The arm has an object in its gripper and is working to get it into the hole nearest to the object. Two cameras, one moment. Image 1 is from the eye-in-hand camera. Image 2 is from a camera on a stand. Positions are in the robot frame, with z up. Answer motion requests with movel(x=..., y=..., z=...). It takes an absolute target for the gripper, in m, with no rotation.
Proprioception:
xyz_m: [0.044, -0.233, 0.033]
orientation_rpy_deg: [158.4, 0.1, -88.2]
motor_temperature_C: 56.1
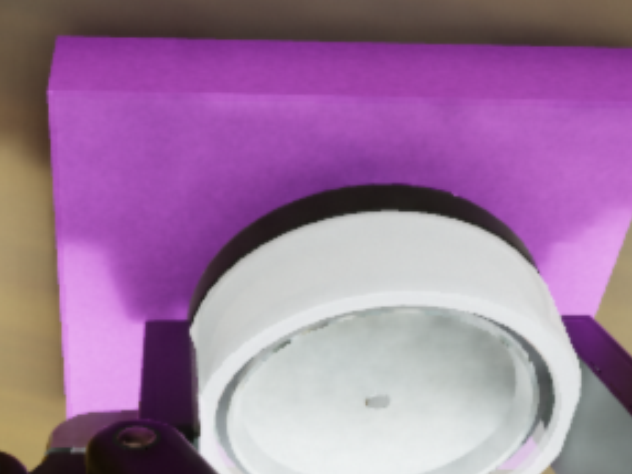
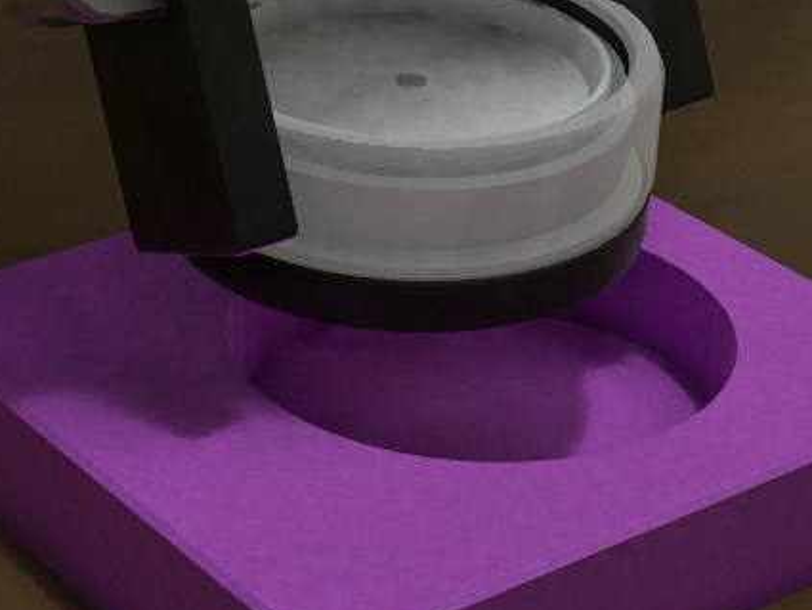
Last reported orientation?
[158.4, 0.1, -88.2]
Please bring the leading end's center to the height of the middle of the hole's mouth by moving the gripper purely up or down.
movel(x=0.044, y=-0.233, z=0.021)
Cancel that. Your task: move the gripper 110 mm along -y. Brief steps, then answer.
Now at [0.044, -0.233, 0.033]
Move by [0.000, -0.110, 0.000]
x: 0.044 + 0.000 = 0.044
y: -0.233 - 0.110 = -0.343
z: 0.033 + 0.000 = 0.033
Final answer: movel(x=0.044, y=-0.343, z=0.033)
